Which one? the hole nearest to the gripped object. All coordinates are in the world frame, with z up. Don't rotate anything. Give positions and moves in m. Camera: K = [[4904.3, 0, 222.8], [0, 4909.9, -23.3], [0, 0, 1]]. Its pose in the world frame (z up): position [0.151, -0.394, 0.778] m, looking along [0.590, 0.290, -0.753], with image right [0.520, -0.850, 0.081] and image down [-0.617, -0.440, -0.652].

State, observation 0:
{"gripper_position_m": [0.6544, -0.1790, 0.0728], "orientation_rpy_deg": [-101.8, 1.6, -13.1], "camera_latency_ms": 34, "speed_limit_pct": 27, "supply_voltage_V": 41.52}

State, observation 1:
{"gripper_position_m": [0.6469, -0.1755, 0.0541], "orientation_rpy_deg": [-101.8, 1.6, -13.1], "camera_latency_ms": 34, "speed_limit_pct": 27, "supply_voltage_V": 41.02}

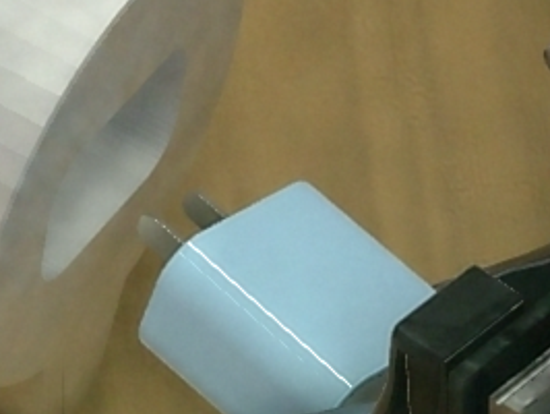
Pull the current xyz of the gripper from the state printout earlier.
[0.6469, -0.1755, 0.0541]
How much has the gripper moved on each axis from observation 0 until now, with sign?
[-0.0075, 0.0035, -0.0187]
